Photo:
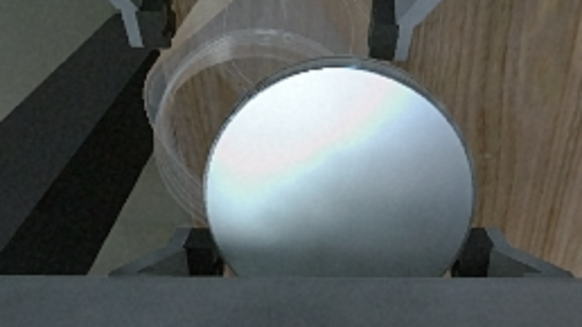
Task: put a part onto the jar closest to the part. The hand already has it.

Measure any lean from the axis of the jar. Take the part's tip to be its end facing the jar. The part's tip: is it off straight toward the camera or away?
Away, by 13.3°.
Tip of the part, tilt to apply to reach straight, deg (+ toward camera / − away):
13.3°
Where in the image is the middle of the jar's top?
[261, 158]
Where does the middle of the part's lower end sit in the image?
[337, 188]
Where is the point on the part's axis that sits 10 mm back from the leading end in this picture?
[337, 199]
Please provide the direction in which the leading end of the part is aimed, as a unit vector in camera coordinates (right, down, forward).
[0.05, -0.40, 0.92]
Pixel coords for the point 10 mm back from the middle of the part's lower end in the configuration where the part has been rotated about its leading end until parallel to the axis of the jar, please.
[337, 206]
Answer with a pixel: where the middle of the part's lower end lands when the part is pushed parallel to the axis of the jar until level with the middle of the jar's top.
[338, 159]
